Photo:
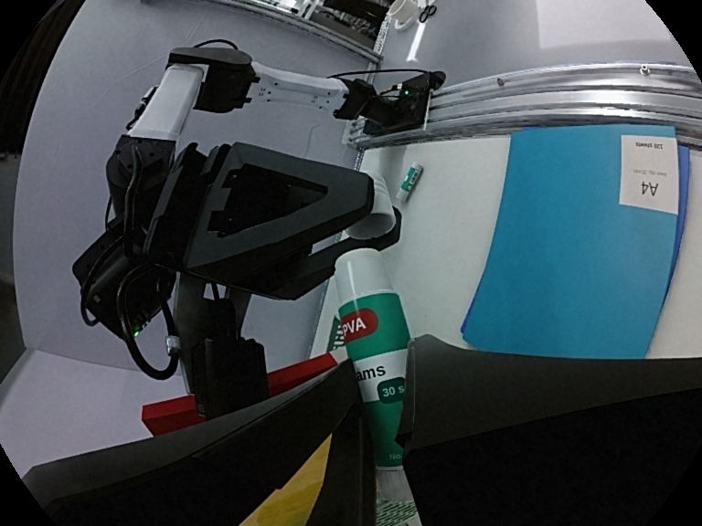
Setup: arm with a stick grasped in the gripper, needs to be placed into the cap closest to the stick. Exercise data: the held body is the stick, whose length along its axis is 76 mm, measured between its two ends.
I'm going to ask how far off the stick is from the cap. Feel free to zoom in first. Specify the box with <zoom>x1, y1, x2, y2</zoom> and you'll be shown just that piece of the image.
<zoom>210, 170, 520, 480</zoom>
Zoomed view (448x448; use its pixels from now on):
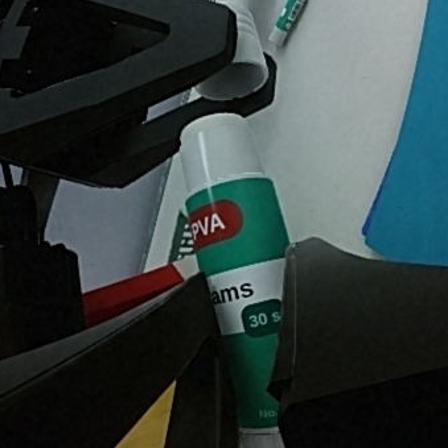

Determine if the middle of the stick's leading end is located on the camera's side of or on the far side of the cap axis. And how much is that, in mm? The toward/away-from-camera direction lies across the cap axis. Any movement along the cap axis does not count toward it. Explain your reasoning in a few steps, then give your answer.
Leading end at [213, 128], cap at [231, 81]
Gap along the axis ≈ 15.1 mm
Pushed straight in, it lands at [203, 74]
Its miss has a component of 12.6 px towards the camera
Scale that way ≈ 2.07 px/mm
Offset = 12.6 / 2.07 = 6.1 mm
So: Camera's side, 6.1 mm

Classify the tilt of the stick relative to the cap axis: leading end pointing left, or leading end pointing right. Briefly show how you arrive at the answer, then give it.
Leading end at [213, 128]
50 mm back along its center line: [267, 350]
If it were straight, that would be at [252, 352]
The difference has a component of 15.6 px right
At about 5.03 px/mm, that's 15.6 / 5.03 = 3.1 mm
Its tail end leans asin(3.1 / 50) = 4° that way, so its leading end points left
So: Left

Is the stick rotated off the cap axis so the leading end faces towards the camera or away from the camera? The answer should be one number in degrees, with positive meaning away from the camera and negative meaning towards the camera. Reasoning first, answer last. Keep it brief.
Leading end at [213, 128]
50 mm back along its center line: [267, 350]
If it were straight, that would be at [252, 352]
The difference has a component of 0.6 px towards the camera
At about 0.71 px/mm, that's 0.6 / 0.71 = 0.8 mm
Its tail end leans asin(0.8 / 50) = 1° that way, so its leading end points away from the camera
So: 1
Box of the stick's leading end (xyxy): [179, 111, 246, 144]
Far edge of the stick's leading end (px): [216, 142]
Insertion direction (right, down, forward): [-0.15, -0.90, 0.41]
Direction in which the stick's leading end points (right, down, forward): [-0.21, -0.88, 0.43]
